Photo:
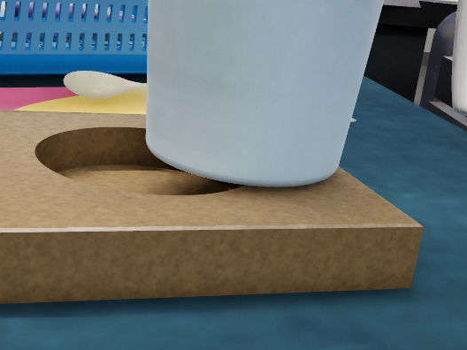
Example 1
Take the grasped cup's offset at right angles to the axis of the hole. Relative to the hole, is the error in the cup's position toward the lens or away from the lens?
Away from the lens

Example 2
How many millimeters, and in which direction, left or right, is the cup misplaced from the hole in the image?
30 mm, right

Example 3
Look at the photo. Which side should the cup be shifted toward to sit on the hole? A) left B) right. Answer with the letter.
A
